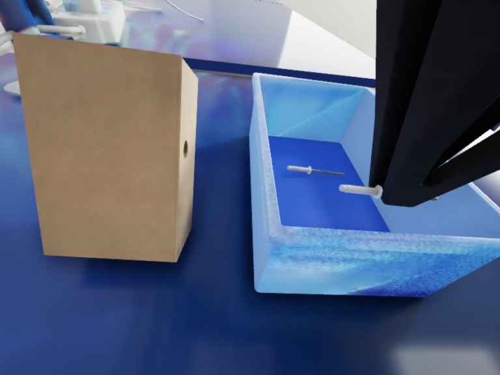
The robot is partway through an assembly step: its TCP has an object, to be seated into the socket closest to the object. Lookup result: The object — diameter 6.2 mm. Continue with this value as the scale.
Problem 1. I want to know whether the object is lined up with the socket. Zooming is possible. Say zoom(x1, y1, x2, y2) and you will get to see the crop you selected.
zoom(120, 30, 400, 310)
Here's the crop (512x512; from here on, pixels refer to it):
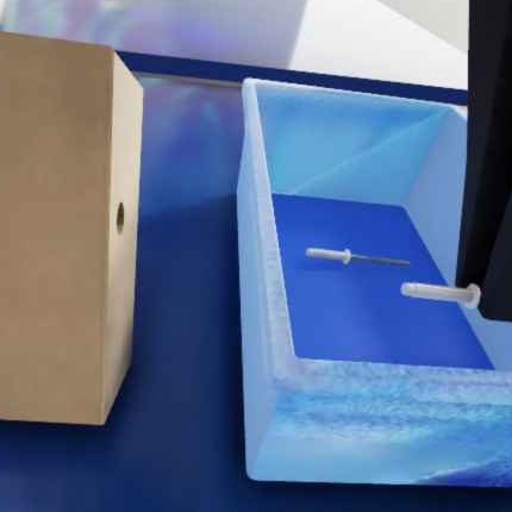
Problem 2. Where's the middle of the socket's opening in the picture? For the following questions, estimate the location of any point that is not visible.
(120, 219)
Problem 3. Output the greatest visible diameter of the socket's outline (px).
34 px
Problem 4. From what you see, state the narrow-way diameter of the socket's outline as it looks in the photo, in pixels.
7 px
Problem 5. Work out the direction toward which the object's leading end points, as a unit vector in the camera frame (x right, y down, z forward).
[-0.99, -0.11, -0.09]
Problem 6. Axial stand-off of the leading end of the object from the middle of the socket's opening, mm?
65.9 mm
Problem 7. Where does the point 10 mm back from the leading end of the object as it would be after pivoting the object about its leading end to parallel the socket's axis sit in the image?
(441, 292)
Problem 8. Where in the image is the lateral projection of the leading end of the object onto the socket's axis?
(403, 247)
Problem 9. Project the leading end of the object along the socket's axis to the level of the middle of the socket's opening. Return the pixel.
(115, 262)
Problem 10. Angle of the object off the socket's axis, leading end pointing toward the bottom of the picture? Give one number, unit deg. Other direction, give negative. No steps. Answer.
-1.1
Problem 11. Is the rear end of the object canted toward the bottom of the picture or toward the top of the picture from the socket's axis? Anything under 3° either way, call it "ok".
ok
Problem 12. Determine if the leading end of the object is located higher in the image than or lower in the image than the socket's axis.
Lower
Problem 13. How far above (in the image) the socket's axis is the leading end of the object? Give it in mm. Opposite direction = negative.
-9.6
